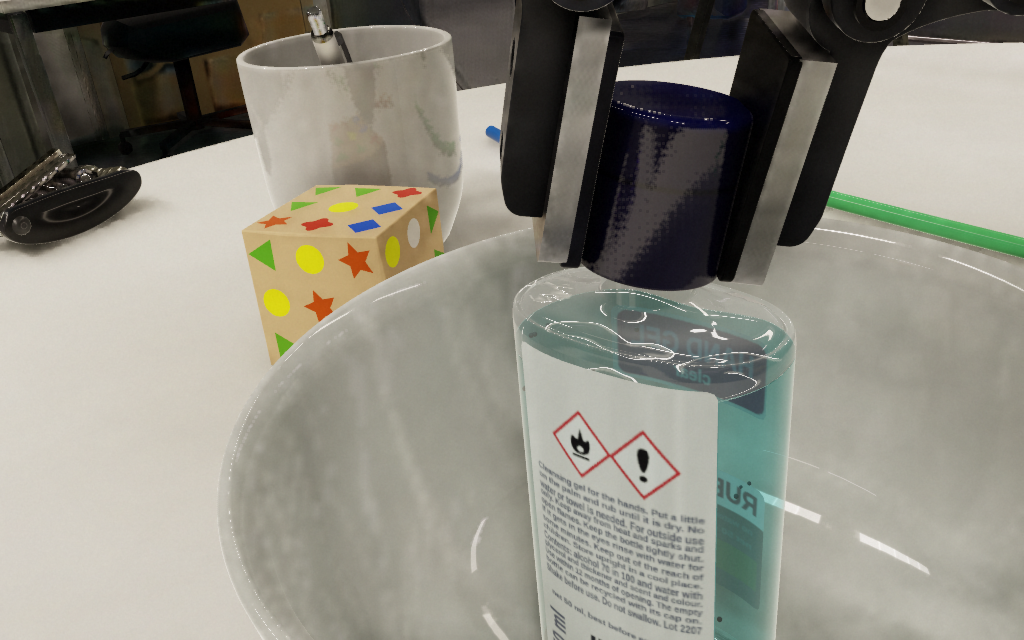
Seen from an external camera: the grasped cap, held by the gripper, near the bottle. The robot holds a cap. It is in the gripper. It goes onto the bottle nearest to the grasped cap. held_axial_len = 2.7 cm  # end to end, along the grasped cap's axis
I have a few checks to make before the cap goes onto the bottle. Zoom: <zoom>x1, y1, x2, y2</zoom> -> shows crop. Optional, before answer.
<zoom>460, 90, 760, 390</zoom>
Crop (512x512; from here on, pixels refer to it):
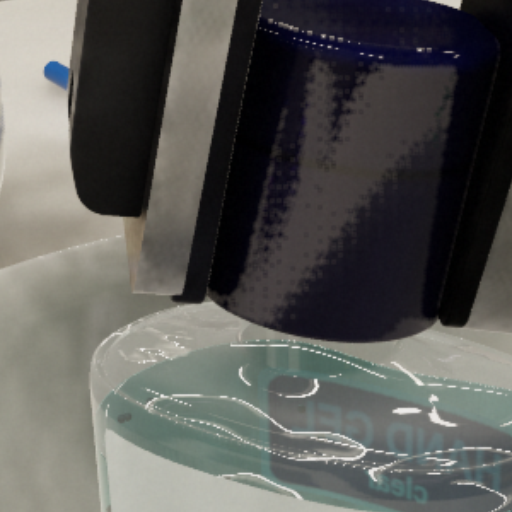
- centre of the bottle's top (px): (315, 338)
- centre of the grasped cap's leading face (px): (316, 290)
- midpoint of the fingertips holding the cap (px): (316, 257)
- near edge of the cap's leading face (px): (317, 341)
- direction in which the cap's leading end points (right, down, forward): [-0.10, 0.88, 0.46]
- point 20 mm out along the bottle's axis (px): (312, 139)
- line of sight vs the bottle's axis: 65°
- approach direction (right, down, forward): [0.08, 0.89, 0.45]
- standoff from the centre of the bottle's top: 4.9 mm
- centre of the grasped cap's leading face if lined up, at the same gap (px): (315, 292)
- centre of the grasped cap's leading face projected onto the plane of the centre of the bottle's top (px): (316, 336)
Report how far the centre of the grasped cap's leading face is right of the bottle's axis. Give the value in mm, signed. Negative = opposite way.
0.1
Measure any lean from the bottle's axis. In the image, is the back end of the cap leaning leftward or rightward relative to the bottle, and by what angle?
Rightward, 11°
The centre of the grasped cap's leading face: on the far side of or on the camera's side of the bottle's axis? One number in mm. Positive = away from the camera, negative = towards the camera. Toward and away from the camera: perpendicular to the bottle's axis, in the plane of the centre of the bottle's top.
0.5
